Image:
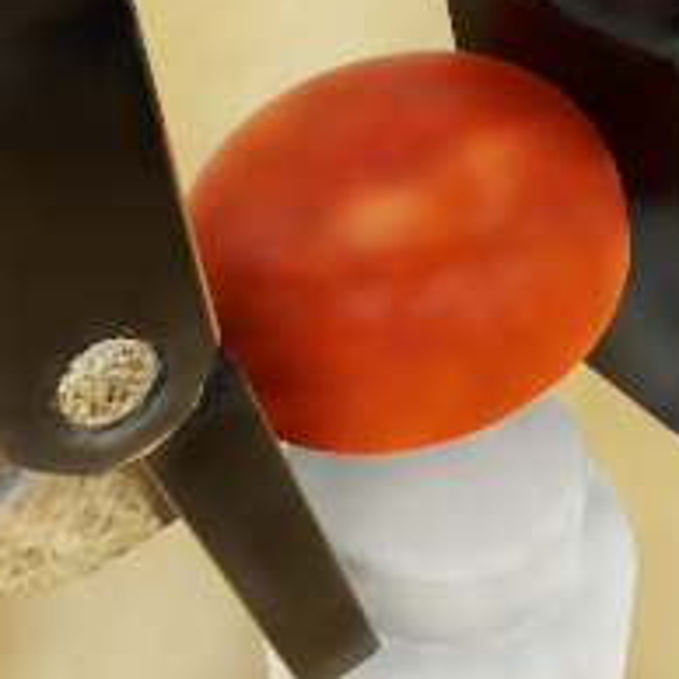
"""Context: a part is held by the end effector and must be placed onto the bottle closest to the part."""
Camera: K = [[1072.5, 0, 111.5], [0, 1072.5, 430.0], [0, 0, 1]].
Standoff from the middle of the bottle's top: 13.6 mm
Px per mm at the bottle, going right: 13.8
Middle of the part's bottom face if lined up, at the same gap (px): (427, 325)
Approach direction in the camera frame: [0.24, 0.63, 0.74]

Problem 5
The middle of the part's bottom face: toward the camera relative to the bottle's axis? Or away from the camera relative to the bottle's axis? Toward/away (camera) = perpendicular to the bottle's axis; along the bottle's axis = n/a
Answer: Away
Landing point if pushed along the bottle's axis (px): (400, 405)

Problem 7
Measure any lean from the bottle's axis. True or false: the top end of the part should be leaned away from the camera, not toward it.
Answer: True

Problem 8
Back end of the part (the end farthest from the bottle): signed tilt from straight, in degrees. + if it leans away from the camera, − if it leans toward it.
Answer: -4°
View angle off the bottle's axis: 38°

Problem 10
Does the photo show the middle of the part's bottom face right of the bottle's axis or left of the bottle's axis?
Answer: Left

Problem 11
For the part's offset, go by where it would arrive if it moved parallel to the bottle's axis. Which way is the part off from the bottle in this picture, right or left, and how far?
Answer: Left, 2.1 mm
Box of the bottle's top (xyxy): [284, 344, 589, 576]
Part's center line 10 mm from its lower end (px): (359, 173)
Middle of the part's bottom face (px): (392, 279)
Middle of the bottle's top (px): (431, 450)
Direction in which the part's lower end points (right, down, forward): [0.39, 0.56, 0.73]

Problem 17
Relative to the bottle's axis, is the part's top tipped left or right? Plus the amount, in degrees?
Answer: Left, 9°

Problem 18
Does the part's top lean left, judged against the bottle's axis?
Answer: Yes
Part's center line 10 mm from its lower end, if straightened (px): (384, 162)
